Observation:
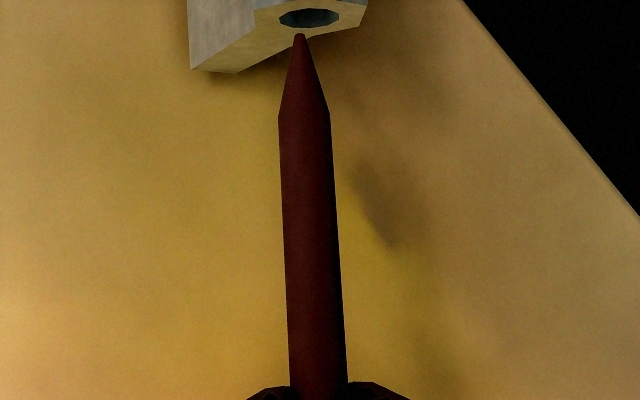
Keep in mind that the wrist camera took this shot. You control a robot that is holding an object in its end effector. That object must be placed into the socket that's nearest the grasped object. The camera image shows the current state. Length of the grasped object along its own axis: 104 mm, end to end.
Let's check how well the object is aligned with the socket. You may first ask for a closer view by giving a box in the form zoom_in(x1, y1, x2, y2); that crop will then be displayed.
zoom_in(190, 0, 440, 250)
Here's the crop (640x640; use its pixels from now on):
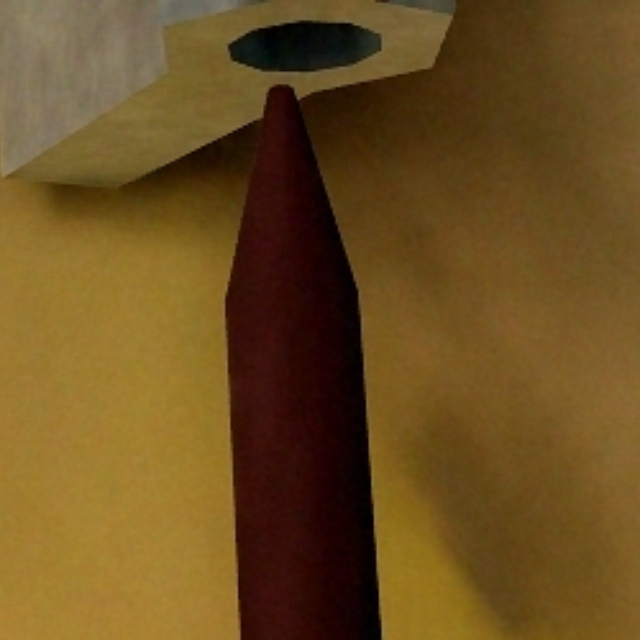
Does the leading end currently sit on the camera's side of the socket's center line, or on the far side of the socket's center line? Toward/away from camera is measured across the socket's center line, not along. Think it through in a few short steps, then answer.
Leading end at x=280, y=91, socket at x=305, y=47
Gap along the axis ≈ 4.7 mm
Pushed straight in, it lands at x=277, y=29
Its miss has a component of 19.9 px towards the camera
Scale that way ≈ 4.33 px/mm
Offset = 19.9 / 4.33 = 4.6 mm
Final answer: camera's side
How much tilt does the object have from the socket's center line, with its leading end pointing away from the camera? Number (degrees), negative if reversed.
+12
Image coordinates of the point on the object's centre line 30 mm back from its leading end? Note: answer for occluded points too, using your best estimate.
x=302, y=478
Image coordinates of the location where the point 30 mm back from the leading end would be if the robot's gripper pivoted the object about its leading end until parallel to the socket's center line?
x=305, y=492
